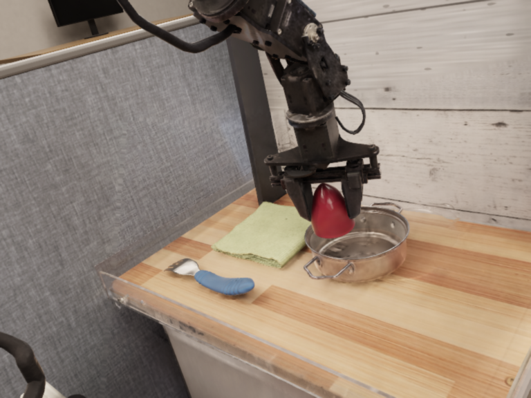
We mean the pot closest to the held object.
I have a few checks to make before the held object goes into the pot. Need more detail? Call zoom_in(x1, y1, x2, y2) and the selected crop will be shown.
zoom_in(150, 90, 430, 370)
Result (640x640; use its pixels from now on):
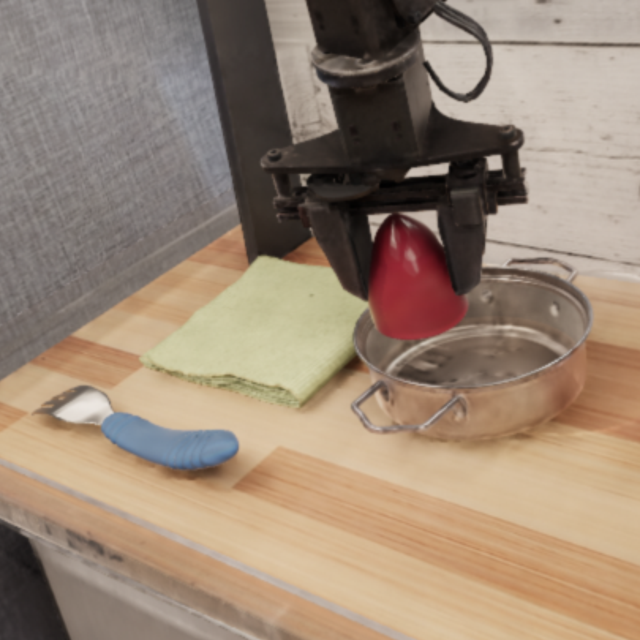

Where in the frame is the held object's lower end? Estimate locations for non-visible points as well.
[420, 312]

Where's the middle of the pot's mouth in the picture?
[468, 322]

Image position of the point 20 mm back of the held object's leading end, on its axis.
[412, 272]

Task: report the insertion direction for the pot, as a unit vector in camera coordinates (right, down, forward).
[0.20, 0.89, 0.41]

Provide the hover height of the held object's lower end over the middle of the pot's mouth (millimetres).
2.4 mm

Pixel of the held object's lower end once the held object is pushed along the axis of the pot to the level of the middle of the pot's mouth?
[421, 317]

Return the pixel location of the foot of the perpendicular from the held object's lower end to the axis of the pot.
[468, 317]

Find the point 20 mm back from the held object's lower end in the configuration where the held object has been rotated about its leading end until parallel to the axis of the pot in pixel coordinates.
[413, 270]

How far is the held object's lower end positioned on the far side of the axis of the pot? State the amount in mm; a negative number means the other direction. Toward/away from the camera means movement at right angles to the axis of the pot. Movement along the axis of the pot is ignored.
9.8

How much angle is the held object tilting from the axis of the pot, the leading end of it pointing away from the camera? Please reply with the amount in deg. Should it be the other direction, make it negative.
5

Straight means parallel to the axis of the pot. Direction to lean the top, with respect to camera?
Away from the camera.

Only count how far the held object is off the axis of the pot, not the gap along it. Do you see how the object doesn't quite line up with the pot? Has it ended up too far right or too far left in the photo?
It's ended up too far left.

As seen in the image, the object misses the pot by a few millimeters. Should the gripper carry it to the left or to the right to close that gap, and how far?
To the right, 19.1 mm
